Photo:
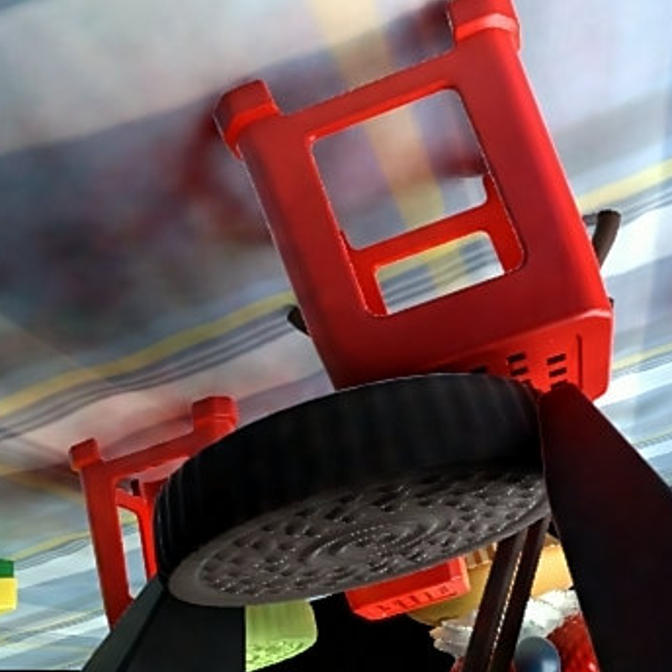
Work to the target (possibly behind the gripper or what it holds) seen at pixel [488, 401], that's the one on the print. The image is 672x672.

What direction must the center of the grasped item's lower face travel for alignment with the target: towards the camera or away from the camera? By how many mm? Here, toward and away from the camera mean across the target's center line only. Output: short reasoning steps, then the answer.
Leading end at (356, 466), target at (488, 401)
Gap along the axis ≈ 1.8 mm
Pushed straight on, it lands at (352, 450)
Its miss has a component of 7.8 px away from the camera
Scale that way ≈ 2.95 px/mm
Offset = 7.8 / 2.95 = 2.6 mm
Answer: towards, 2.6 mm

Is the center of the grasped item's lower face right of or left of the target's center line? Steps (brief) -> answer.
Leading end at (356, 466), target at (488, 401)
Gap along the axis ≈ 1.8 mm
Pushed straight on, it lands at (352, 450)
Its miss has a component of 144.6 px left
Scale that way ≈ 8.95 px/mm
Offset = 144.6 / 8.95 = 16.2 mm
Answer: left
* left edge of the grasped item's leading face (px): (163, 524)
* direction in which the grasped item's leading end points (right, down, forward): [-0.22, -0.78, 0.59]
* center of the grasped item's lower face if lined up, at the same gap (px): (494, 416)
